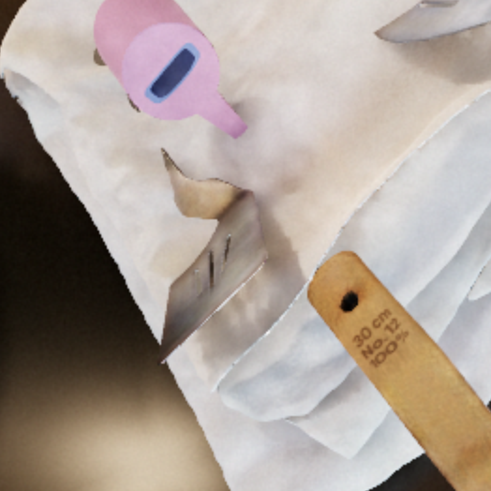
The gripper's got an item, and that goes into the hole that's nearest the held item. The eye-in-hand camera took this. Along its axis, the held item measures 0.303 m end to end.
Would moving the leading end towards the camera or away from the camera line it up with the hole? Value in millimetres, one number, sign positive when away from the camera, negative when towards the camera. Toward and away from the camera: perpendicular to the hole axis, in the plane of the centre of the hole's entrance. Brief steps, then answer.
Leading end at [327, 270], hole at [173, 74]
Gap along the axis ≈ 124.6 mm
Pushed straight in, it lands at [174, 75]
Its miss has a component of 1.0 px away from the camera
Scale that way ≈ 2.48 px/mm
Offset = 1.0 / 2.48 = 0.4 mm
=> -0.4
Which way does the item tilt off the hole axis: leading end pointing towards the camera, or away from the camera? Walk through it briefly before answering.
Leading end at [327, 270]
50 mm back along its center line: [404, 363]
If it were straight, that would be at [409, 375]
The difference has a component of 10.9 px towards the camera
At about 1.59 px/mm, that's 10.9 / 1.59 = 6.9 mm
Its rear end leans asin(6.9 / 50) = 8° that way, so its leading end points away from the camera
=> away
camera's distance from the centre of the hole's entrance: 32.0 cm
